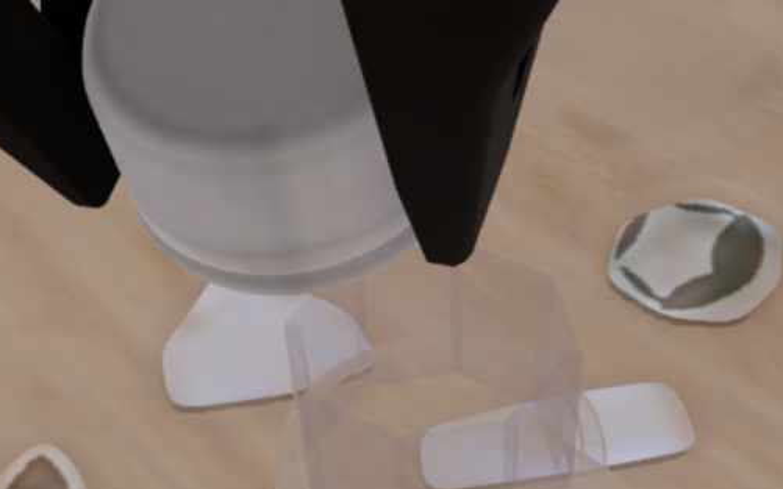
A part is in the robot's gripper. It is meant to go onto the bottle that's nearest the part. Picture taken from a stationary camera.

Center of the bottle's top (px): (428, 337)
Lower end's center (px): (301, 168)
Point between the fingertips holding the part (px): (283, 183)
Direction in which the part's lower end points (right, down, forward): [0.23, 0.43, 0.87]
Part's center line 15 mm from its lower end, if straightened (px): (285, 31)
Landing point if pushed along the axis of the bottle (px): (307, 220)
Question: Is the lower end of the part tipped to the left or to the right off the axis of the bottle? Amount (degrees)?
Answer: 4.1° right
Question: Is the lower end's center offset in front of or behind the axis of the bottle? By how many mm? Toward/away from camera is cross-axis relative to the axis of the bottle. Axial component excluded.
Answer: 18.3 mm behind
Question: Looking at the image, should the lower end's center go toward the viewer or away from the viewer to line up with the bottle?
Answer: Toward
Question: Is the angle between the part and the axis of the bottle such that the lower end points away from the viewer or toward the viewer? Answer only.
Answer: Away
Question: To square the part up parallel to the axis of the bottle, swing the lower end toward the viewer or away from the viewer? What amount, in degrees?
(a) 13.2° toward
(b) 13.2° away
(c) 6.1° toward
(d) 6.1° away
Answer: a
